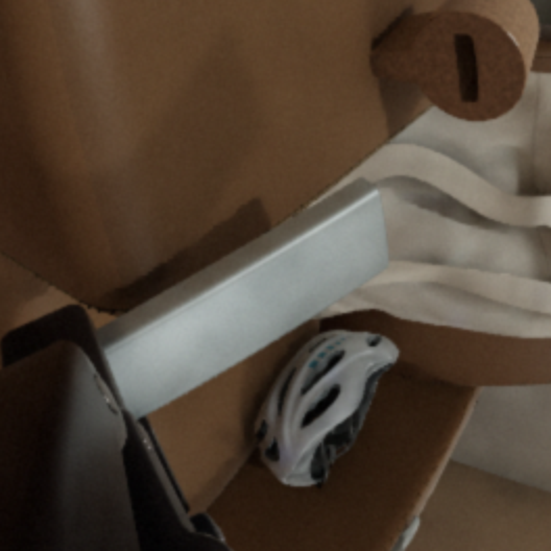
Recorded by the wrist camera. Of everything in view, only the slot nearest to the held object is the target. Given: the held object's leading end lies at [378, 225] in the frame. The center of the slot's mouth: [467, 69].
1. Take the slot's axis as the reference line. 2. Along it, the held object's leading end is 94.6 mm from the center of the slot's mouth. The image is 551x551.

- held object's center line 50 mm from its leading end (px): [208, 330]
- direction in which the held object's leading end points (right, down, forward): [0.86, -0.48, 0.18]
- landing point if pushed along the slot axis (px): [468, 69]
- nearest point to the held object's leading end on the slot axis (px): [376, 225]
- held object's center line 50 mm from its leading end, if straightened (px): [273, 382]
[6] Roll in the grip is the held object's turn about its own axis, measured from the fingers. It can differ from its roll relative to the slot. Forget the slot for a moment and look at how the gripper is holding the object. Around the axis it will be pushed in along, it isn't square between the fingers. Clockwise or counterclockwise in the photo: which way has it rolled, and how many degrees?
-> clockwise, 6 degrees
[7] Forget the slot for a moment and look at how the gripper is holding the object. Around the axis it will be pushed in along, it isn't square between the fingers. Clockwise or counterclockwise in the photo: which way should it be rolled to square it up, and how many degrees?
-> counterclockwise, 6 degrees
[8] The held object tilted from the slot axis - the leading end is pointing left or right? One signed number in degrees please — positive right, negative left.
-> 25
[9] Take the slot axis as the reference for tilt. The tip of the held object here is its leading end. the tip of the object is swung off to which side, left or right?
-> right
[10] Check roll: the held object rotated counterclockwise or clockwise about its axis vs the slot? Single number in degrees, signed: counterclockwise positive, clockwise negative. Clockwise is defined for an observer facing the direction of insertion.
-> -4
